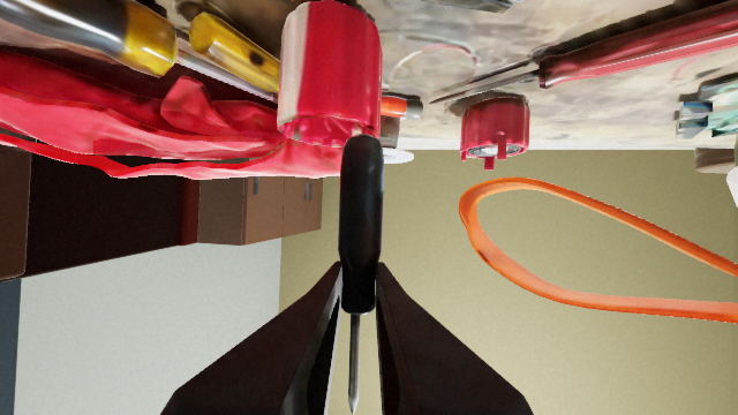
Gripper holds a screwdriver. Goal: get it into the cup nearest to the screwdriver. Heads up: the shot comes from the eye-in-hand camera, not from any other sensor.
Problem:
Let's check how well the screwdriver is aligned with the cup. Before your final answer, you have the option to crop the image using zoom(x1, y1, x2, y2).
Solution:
zoom(250, 60, 570, 380)
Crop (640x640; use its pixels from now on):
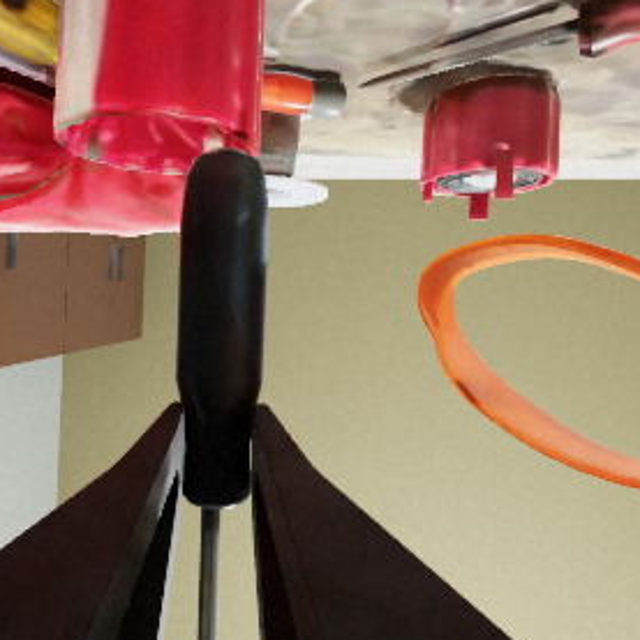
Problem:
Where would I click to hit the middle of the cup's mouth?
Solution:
(159, 148)
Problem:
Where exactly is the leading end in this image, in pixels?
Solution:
(227, 153)
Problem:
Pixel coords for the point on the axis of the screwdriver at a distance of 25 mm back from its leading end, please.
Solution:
(224, 258)
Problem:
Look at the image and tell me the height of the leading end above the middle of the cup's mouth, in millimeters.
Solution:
2.8
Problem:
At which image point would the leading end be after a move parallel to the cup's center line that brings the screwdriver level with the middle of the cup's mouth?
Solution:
(227, 141)
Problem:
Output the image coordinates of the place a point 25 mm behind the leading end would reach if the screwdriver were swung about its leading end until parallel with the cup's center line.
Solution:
(223, 258)
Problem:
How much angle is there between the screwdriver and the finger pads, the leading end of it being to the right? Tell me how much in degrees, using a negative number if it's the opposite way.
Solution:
0.1
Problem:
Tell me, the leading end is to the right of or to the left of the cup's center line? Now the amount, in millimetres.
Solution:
16.4 mm right
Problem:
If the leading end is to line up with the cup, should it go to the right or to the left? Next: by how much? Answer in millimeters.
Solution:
16.4 mm left
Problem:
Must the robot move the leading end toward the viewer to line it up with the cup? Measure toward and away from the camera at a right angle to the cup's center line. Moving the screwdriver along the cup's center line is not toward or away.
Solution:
no
